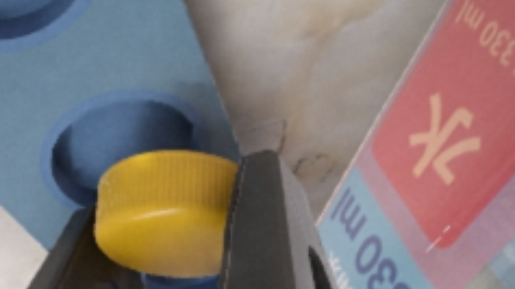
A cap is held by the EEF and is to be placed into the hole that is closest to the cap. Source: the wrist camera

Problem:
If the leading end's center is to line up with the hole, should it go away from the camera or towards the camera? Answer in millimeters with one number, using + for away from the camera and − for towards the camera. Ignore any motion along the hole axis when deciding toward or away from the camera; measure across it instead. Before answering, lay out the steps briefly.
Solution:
Leading end at (178, 195), hole at (126, 161)
Gap along the axis ≈ 15.8 mm
Pushed straight in, it lands at (162, 139)
Its miss has a component of 11.6 px towards the camera
Scale that way ≈ 3.58 px/mm
Offset = 11.6 / 3.58 = 3.2 mm
Answer: +3.2
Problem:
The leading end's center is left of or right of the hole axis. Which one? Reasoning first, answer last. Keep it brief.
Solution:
Leading end at (178, 195), hole at (126, 161)
Gap along the axis ≈ 15.8 mm
Pushed straight in, it lands at (162, 139)
Its miss has a component of 39.7 px right
Scale that way ≈ 4.83 px/mm
Offset = 39.7 / 4.83 = 8.2 mm
Answer: right
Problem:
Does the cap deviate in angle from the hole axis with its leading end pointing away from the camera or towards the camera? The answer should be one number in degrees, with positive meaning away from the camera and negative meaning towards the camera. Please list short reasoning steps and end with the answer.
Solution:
If it were straight, the cap would be seen about 48° from end-on
It's seen about 61° from end-on
Its rear end leans 61 - 48 = 13° away from the camera, so its leading end points towards the camera
Answer: -13
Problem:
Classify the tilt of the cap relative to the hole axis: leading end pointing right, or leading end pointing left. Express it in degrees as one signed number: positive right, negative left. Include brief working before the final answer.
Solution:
Leading end at (178, 195)
10 mm back along its center line: (176, 244)
If it were straight, that would be at (191, 236)
The difference has a component of 16.5 px left
At about 5.73 px/mm, that's 16.5 / 5.73 = 2.9 mm
Its rear end leans asin(2.9 / 10) = 17° that way, so its leading end points right
Answer: +17
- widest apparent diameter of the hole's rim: 150 px
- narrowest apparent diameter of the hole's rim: 111 px
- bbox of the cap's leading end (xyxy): [98, 149, 261, 230]
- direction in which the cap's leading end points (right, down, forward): [0.08, -0.89, 0.44]
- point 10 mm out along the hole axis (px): (134, 195)
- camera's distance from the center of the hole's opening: 11.1 cm
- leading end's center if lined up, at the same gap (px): (139, 217)
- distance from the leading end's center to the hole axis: 8.8 mm
